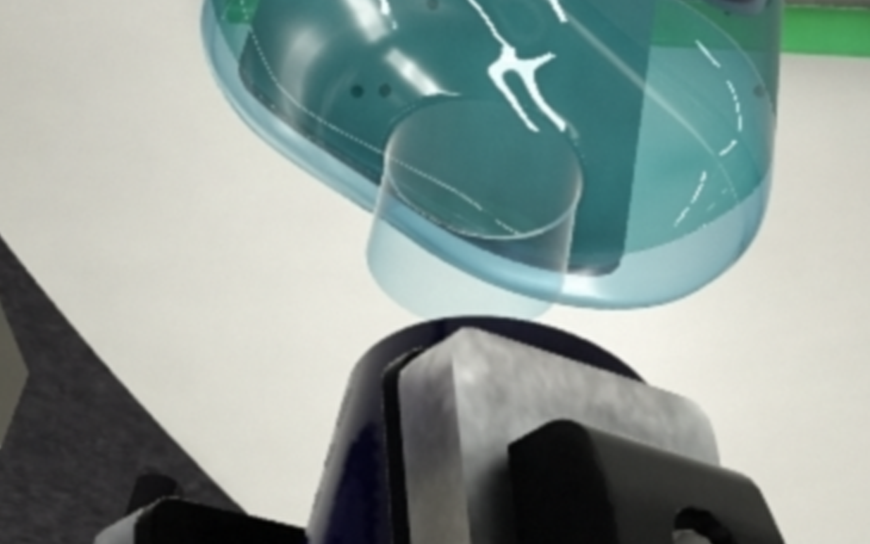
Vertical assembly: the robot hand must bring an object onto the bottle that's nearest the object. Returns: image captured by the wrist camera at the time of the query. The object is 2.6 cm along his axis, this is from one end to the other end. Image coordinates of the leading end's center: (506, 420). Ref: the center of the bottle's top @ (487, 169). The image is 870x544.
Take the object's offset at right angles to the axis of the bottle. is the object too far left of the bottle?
no
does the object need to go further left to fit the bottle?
yes
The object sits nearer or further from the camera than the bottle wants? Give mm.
Nearer, 2.2 mm.
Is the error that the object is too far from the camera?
No
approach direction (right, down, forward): [0.18, -0.76, 0.62]
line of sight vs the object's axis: 53°
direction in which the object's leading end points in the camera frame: [0.19, -0.75, 0.63]
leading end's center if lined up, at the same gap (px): (435, 426)
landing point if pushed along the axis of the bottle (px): (552, 160)
